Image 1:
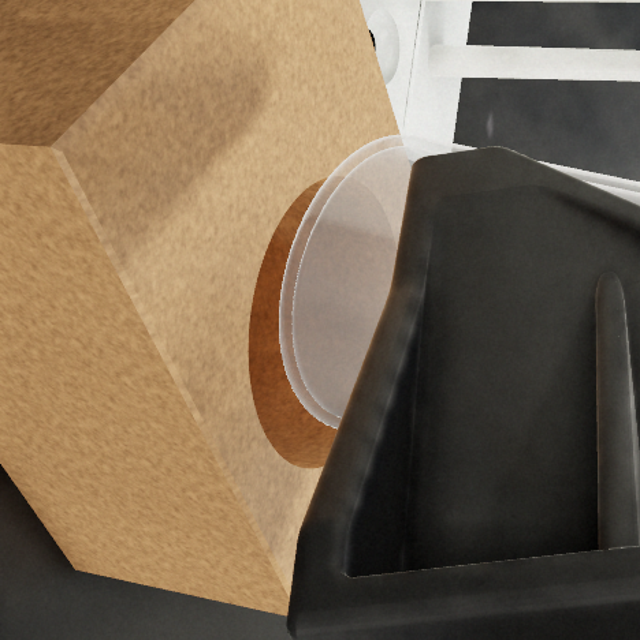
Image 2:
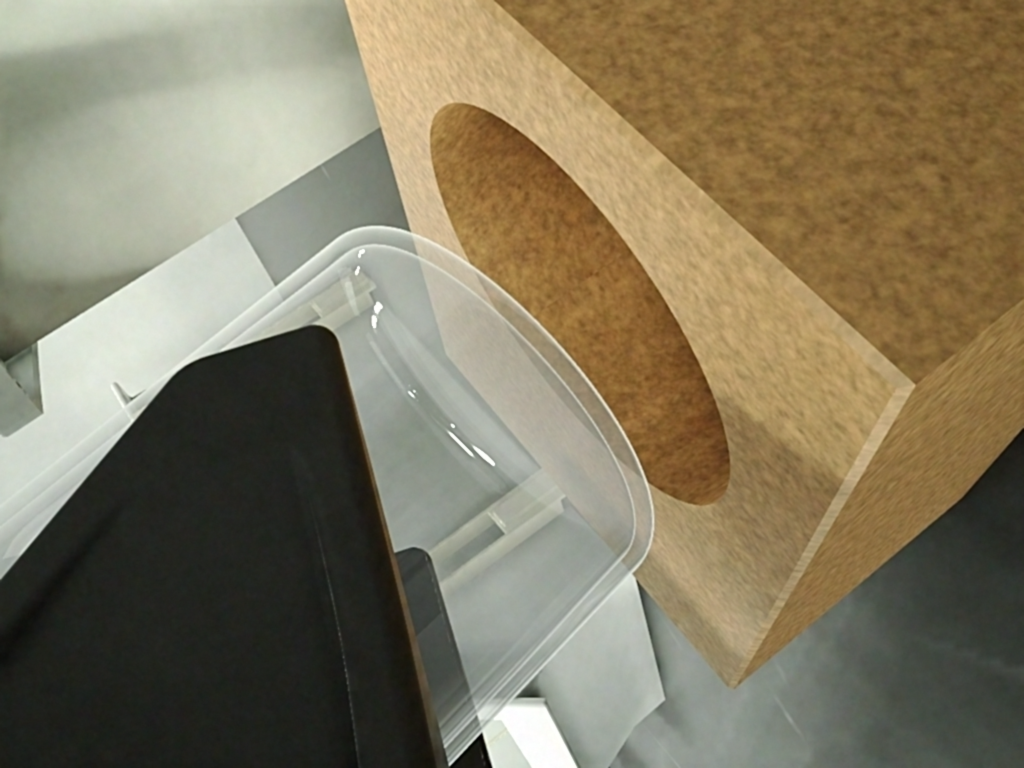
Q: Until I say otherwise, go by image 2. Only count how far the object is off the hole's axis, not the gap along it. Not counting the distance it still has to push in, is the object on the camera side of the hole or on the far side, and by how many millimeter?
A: On the far side, 8.3 mm.
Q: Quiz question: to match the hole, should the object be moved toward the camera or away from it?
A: Toward it
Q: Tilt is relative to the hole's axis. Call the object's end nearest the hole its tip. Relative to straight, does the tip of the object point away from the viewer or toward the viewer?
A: away
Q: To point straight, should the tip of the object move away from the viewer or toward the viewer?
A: toward
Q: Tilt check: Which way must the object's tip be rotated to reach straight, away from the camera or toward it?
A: The tip must be rotated 6° toward the camera.
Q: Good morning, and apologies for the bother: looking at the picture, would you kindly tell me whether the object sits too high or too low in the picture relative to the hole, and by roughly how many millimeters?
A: Too low, by 2.2 mm
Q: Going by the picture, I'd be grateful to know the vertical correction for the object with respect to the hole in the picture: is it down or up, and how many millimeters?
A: Up, 2.2 mm
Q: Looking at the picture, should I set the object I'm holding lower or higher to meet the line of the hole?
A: higher
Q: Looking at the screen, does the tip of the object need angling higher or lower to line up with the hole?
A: Lower
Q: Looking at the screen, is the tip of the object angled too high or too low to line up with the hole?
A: Too high
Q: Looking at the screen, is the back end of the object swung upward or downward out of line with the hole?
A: downward
